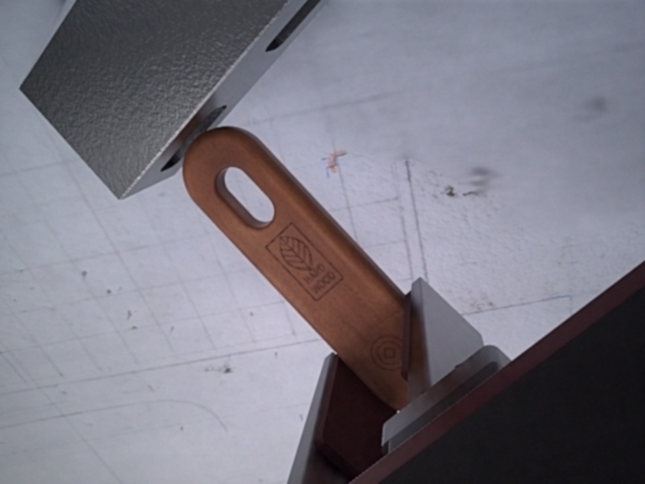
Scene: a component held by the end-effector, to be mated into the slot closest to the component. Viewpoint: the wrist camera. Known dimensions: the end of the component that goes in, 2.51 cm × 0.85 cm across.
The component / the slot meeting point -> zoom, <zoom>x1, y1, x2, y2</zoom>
<zoom>110, 0, 510, 400</zoom>
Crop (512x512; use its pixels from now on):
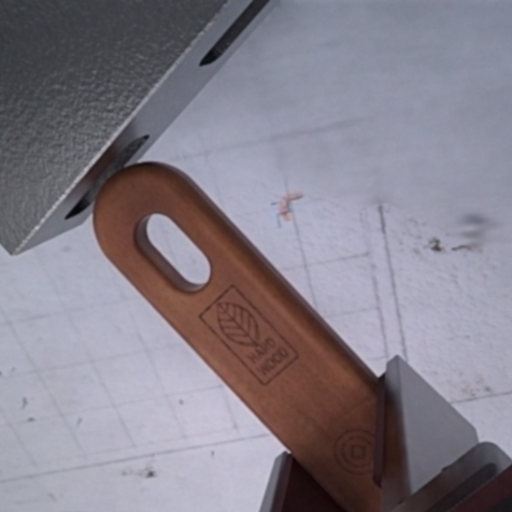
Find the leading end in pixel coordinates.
[110, 177]
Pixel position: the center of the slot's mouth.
[106, 178]
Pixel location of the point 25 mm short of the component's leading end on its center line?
[191, 264]
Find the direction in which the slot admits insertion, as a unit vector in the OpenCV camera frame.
[-0.67, -0.75, -0.02]
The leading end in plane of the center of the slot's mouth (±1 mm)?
yes
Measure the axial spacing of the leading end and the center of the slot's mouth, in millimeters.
0.2
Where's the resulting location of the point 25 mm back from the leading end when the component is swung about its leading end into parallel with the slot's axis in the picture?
[189, 266]
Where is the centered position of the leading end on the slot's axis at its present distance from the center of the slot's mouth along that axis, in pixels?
[107, 178]
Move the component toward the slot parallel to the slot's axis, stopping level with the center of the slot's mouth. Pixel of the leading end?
[109, 177]
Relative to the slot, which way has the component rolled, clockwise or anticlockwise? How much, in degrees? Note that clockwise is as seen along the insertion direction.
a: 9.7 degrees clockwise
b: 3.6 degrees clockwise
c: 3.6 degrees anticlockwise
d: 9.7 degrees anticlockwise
a
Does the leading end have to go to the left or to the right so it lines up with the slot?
left
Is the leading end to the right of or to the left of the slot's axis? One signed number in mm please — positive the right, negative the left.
0.7
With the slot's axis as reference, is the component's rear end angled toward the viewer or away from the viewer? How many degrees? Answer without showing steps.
1.5 degrees away
